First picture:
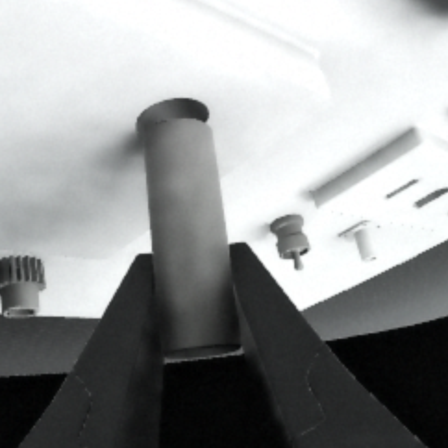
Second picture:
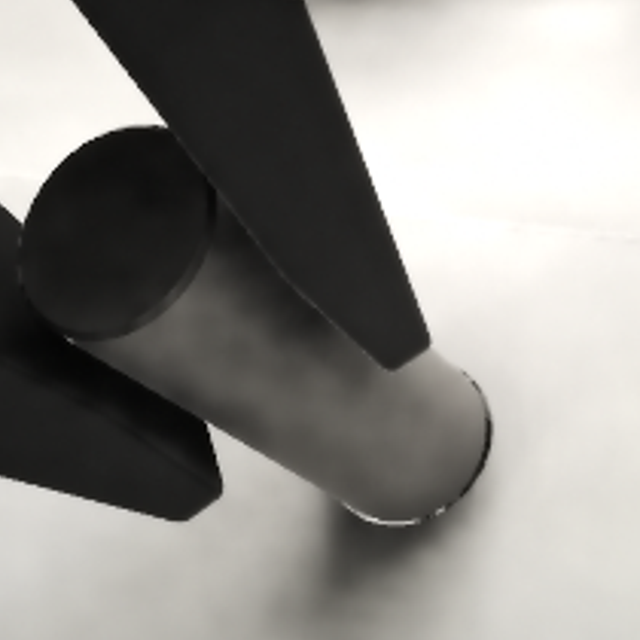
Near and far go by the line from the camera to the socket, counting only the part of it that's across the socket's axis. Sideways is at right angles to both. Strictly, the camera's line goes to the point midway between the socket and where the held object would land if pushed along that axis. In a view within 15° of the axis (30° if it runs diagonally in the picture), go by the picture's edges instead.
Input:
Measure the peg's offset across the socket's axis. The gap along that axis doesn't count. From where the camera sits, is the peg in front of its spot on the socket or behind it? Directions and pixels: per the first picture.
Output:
behind
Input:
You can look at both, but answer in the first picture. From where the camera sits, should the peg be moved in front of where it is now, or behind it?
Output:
in front
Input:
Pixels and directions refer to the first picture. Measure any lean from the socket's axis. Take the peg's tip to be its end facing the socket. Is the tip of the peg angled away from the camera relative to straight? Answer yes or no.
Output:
no
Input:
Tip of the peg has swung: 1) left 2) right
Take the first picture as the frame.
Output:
2
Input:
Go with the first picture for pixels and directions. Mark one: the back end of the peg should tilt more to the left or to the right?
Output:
right
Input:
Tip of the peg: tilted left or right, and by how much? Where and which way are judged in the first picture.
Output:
Right by 6°
